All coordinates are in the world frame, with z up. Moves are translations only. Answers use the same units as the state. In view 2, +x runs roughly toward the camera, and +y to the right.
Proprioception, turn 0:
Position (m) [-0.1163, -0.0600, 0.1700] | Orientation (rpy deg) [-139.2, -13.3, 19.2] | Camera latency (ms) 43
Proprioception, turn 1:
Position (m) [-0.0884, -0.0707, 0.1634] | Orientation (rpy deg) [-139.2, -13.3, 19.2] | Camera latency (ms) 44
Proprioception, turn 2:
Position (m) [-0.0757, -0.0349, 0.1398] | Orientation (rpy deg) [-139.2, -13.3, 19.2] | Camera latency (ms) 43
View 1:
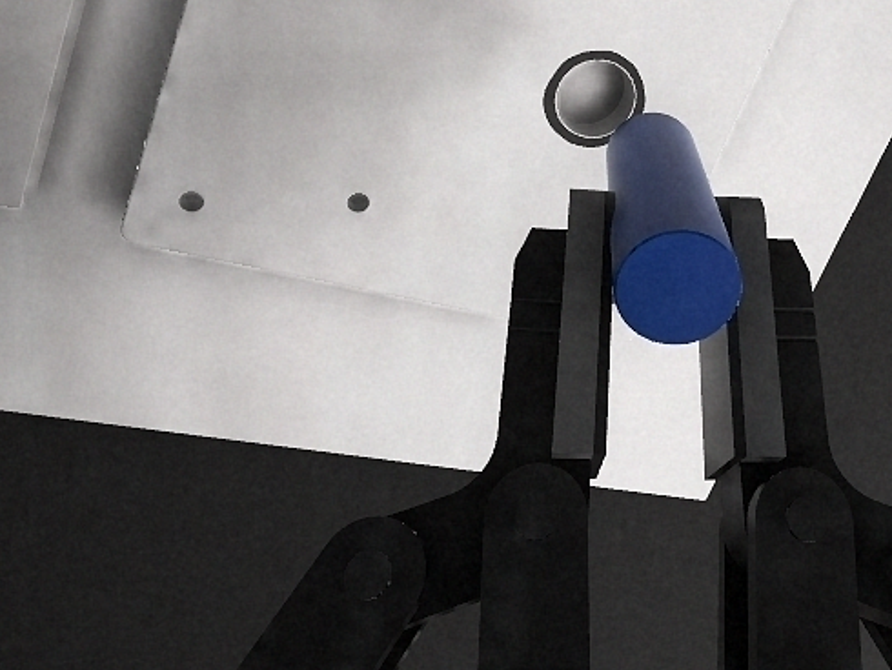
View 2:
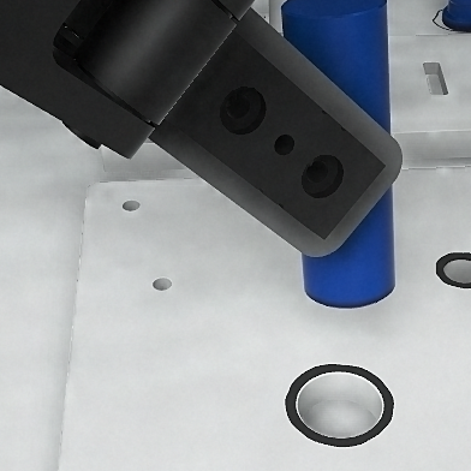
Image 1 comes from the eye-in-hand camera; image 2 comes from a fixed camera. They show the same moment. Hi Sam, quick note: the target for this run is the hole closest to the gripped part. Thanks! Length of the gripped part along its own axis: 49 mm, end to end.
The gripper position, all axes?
[-0.0757, -0.0349, 0.1398]
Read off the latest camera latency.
43 ms
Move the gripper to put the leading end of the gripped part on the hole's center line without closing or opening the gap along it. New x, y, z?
[-0.0774, -0.0357, 0.1398]
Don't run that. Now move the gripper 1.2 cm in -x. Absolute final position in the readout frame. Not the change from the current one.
[-0.0877, -0.0349, 0.1398]
